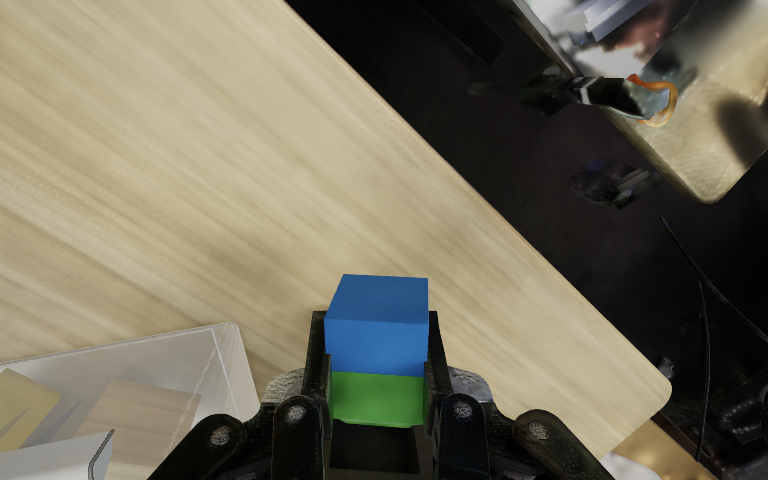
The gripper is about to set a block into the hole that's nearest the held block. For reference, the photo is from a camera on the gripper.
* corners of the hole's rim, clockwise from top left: [335, 400], [410, 406], [420, 474], [328, 467]
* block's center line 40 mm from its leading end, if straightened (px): [397, 305]
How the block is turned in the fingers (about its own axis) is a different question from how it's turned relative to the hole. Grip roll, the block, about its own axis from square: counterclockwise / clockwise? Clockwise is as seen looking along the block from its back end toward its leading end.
clockwise
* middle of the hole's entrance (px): [374, 434]
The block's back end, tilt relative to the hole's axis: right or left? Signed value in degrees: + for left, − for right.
8.0
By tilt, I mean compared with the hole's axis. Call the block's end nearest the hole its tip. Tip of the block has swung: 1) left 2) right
2
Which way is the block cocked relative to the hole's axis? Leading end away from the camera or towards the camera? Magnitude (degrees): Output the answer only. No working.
away, 1.8°
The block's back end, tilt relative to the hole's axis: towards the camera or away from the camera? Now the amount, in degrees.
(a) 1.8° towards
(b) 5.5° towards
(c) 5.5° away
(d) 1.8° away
a
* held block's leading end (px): [380, 398]
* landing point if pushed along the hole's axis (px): [373, 434]
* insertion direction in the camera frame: [-0.15, 0.93, 0.34]
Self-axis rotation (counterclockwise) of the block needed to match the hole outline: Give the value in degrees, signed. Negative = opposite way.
7.9
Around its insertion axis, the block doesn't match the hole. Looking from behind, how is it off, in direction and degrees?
Clockwise by 7.9°
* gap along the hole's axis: 18 mm
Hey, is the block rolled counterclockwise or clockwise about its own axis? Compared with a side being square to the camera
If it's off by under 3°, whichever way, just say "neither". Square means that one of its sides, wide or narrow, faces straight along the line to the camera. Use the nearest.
clockwise
